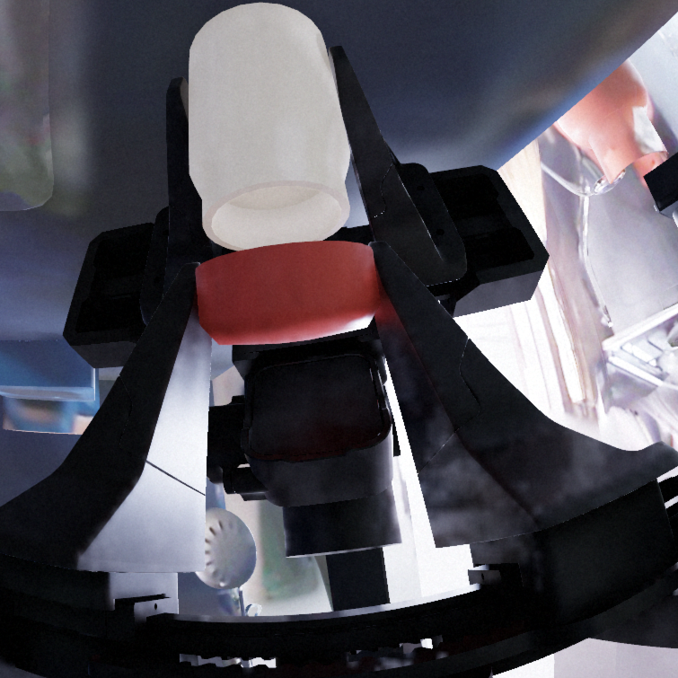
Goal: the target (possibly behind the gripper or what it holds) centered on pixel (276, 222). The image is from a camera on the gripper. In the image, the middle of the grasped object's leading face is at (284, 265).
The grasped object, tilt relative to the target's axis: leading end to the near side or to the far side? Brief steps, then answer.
If it were straight, the grasped object would be seen about 68° from end-on
It's seen about 79° from end-on
Its rear end leans 79 - 68 = 11° to the far side, so its leading end points to the near side
Answer: Near side
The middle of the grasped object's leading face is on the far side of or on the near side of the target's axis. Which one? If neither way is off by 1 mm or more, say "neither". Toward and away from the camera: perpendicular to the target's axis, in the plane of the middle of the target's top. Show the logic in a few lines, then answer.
Leading end at (284, 265), target at (276, 222)
Gap along the axis ≈ 8.0 mm
Pushed straight on, it lands at (280, 234)
Its miss has a component of 12.8 px to the far side
Scale that way ≈ 1.93 px/mm
Offset = 12.8 / 1.93 = 6.6 mm
Answer: Far side
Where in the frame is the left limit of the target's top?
(203, 231)
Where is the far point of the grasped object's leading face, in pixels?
(286, 279)
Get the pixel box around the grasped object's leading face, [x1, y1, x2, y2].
[195, 240, 373, 282]
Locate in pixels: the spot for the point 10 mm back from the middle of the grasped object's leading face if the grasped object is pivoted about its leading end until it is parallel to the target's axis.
(289, 305)
